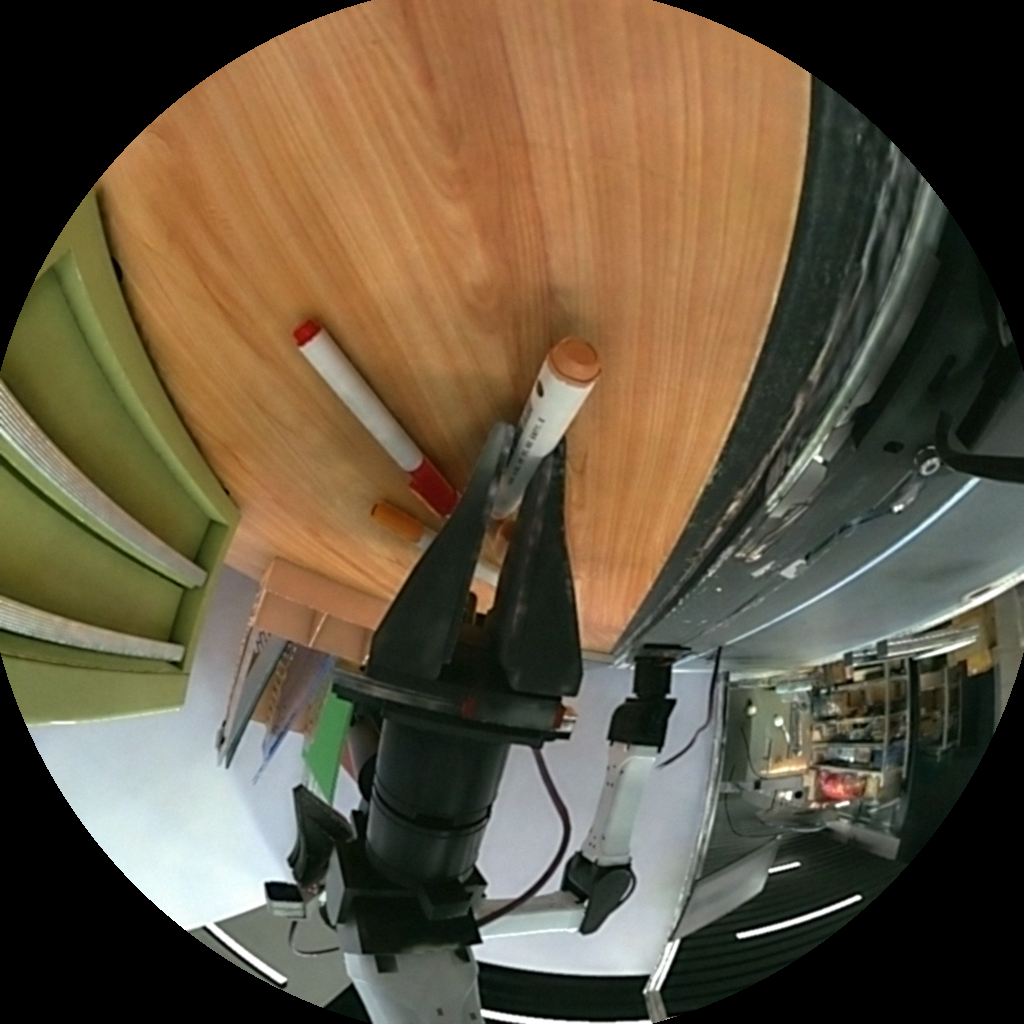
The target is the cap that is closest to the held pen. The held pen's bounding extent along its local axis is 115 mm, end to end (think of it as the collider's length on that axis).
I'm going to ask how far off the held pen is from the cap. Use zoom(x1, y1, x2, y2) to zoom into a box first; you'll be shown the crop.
zoom(460, 460, 560, 560)
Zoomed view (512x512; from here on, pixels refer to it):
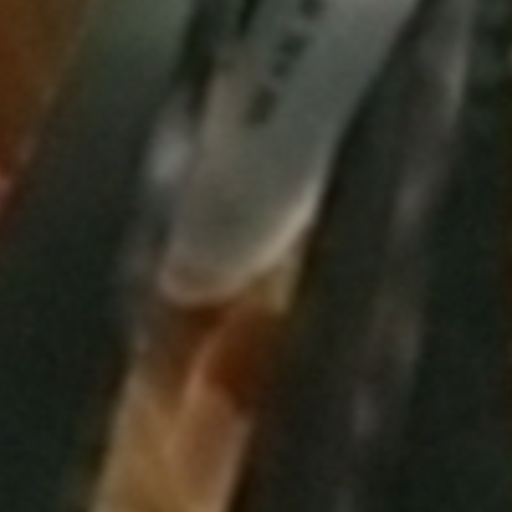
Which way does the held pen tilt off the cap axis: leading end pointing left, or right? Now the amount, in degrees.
left, 4.6°
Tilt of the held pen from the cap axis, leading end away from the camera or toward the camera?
away
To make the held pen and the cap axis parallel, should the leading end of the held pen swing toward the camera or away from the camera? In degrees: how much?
toward, 5.9°
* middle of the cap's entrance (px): [261, 362]
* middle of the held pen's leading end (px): [176, 299]
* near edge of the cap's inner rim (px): [246, 409]
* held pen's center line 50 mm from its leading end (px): [289, 79]
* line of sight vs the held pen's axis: 20.6°
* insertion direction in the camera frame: [-0.16, 0.44, 0.88]
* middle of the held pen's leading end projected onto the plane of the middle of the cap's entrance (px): [167, 334]
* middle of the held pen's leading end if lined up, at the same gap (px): [275, 327]
